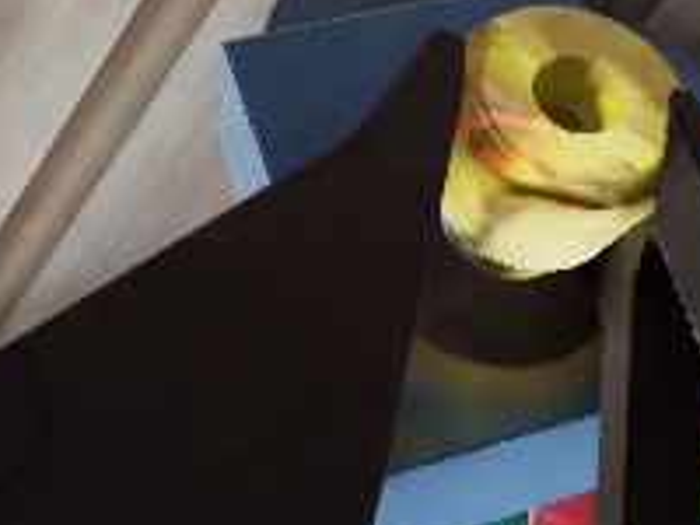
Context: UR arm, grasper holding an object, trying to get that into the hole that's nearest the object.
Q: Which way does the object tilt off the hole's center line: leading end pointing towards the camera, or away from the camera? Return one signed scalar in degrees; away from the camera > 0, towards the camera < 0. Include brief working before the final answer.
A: Leading end at (505,220)
20 mm back along its center line: (568,110)
If it were straight, that would be at (537,91)
The difference has a component of 9.0 px towards the camera
At about 8.18 px/mm, that's 9.0 / 8.18 = 1.1 mm
Its rear end leans asin(1.1 / 20) = 3° that way, so its leading end points away from the camera
Final answer: 3
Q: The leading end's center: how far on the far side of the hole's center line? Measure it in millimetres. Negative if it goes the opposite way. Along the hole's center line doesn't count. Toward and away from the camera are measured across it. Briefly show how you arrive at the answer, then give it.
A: Leading end at (505,220), hole at (500,252)
Gap along the axis ≈ 8.5 mm
Pushed straight in, it lands at (493,268)
Its miss has a component of 17.2 px towards the camera
Scale that way ≈ 7.94 px/mm
Offset = 17.2 / 7.94 = 2.2 mm
Final answer: -2.2
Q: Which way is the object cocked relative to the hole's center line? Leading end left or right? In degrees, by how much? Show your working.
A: Leading end at (505,220)
20 mm back along its center line: (568,110)
If it were straight, that would be at (537,91)
The difference has a component of 34.3 px right
At about 10.96 px/mm, that's 34.3 / 10.96 = 3.1 mm
Its rear end leans asin(3.1 / 20) = 9° that way, so its leading end points left
Final answer: Left, 9°
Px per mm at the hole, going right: 9.5
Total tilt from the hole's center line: 10°
